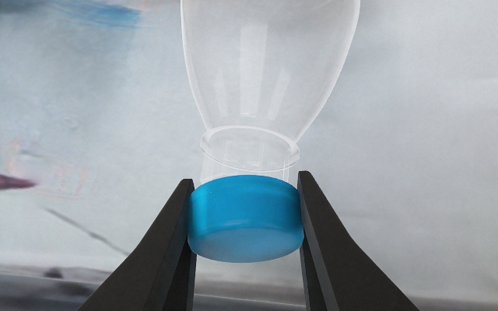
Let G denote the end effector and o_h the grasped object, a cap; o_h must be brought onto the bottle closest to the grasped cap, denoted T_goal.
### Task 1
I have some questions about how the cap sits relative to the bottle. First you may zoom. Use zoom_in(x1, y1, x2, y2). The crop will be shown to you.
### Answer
zoom_in(180, 90, 380, 290)
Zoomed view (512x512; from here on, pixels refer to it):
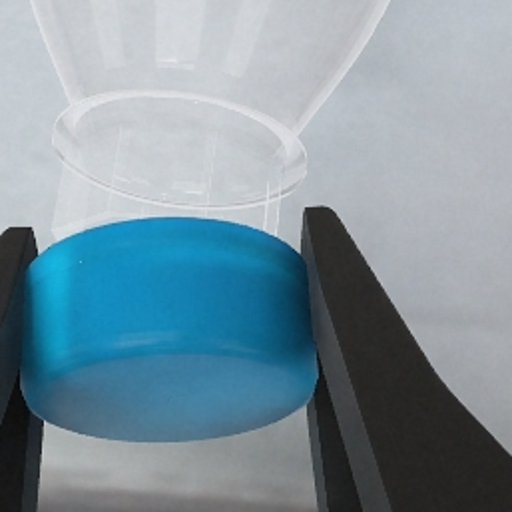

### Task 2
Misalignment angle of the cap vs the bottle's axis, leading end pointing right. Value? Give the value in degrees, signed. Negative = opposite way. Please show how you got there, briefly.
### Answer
Leading end at x=166, y=282
10 mm back along its center line: x=169, y=365
If it were straight, that would be at x=154, y=368
The difference has a component of 13.7 px right
At about 9.03 px/mm, that's 13.7 / 9.03 = 1.5 mm
Its back end leans asin(1.5 / 10) = 9° that way, so its leading end points left
So: -9

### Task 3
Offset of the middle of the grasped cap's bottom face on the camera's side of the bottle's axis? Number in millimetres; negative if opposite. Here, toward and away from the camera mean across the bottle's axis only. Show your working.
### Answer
Leading end at x=166, y=282, bottle at x=164, y=256
Gap along the axis ≈ 3.2 mm
Pushed straight on, it lands at x=170, y=256
Its miss has a component of 0.6 px towards the camera
Scale that way ≈ 2.79 px/mm
Offset = 0.6 / 2.79 = 0.2 mm
So: 0.2

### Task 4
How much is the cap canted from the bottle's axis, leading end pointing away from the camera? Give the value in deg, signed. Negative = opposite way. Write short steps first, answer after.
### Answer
If it were straight, the cap would be seen about 73° from end-on
It's seen about 65° from end-on
Its back end leans 73 - 65 = 8° towards the camera, so its leading end points away from the camera
So: 8
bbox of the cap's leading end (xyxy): [23, 214, 308, 336]
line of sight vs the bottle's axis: 71°
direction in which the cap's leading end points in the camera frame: [-0.03, -0.85, 0.52]
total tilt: 12°
